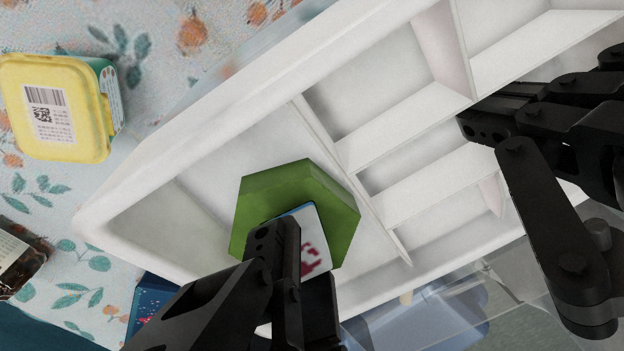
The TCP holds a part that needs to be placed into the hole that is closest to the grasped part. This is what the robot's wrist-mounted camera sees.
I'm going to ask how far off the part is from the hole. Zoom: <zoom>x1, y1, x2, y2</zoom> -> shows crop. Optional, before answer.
<zoom>240, 140, 380, 280</zoom>
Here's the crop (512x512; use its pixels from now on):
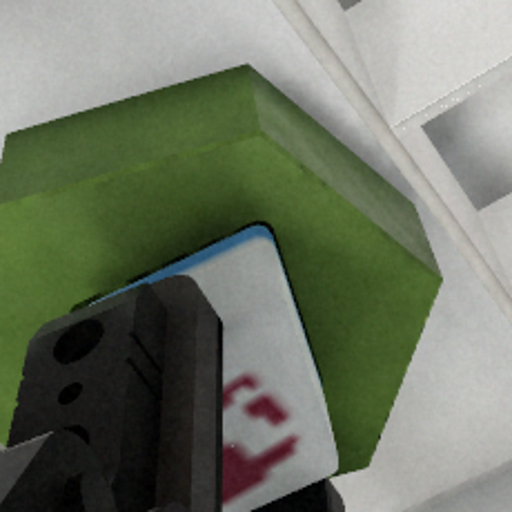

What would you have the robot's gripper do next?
Move the part 2.0 mm further from the camera. Then slide it straight in.
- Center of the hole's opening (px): (196, 351)
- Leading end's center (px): (198, 346)
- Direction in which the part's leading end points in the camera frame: [-0.11, -0.48, 0.87]
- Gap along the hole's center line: 1.4 mm
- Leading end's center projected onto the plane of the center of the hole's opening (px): (197, 340)
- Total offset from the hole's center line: 2.0 mm
